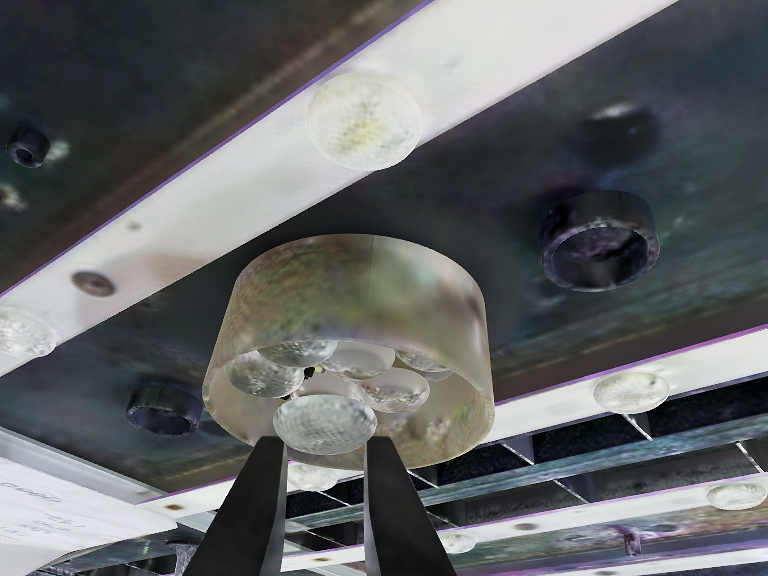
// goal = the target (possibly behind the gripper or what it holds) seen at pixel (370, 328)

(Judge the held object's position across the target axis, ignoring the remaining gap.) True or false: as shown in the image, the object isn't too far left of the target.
False
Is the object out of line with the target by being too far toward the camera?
Yes
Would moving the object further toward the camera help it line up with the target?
No
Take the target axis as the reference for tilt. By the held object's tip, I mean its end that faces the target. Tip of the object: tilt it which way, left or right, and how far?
5° to the right
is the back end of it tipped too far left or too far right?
right
